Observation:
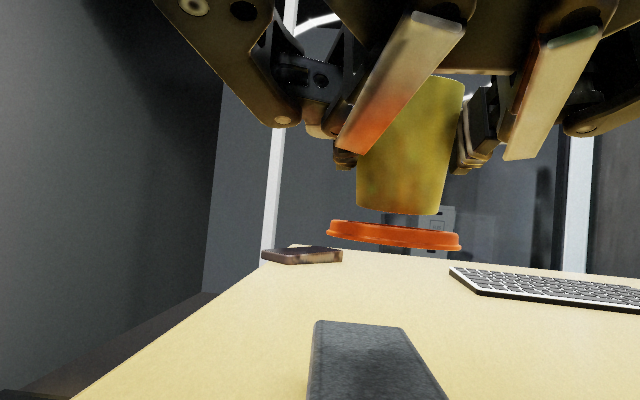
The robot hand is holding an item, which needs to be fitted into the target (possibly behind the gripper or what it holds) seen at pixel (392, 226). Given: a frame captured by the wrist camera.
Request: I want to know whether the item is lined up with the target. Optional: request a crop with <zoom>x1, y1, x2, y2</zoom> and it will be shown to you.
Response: <zoom>280, 70, 500, 290</zoom>
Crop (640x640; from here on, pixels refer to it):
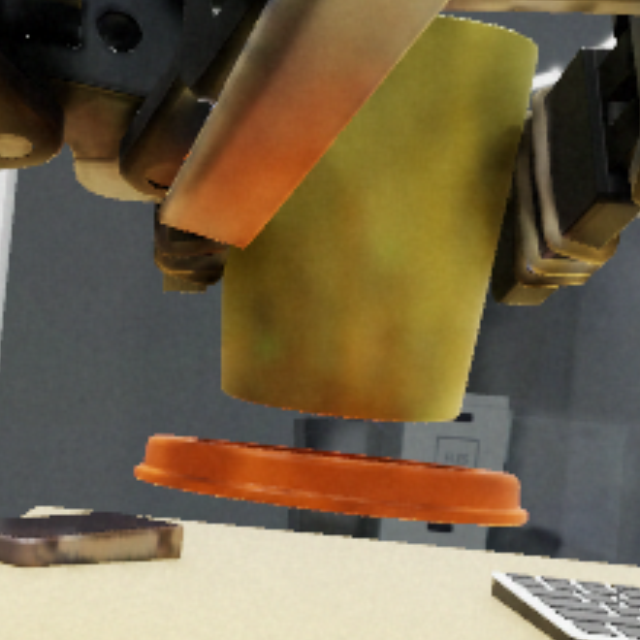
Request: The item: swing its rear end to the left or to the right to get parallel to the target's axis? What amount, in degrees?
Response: left, 1°
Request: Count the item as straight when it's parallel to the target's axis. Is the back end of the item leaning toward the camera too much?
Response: Yes
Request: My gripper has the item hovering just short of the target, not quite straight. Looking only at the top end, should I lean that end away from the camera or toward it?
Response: Away from the camera.
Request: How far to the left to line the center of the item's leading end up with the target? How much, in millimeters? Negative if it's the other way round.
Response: 1
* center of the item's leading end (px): (337, 403)
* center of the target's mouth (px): (328, 455)
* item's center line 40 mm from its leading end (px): (367, 141)
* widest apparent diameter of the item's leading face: 241 px
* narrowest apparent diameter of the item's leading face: 25 px
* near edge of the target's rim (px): (327, 458)
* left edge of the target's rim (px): (185, 440)
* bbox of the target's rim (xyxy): [187, 440, 479, 471]
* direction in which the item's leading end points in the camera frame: [-0.09, 0.99, 0.10]
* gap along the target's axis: 8 mm
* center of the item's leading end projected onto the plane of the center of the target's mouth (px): (332, 453)
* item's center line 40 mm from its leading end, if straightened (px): (360, 148)
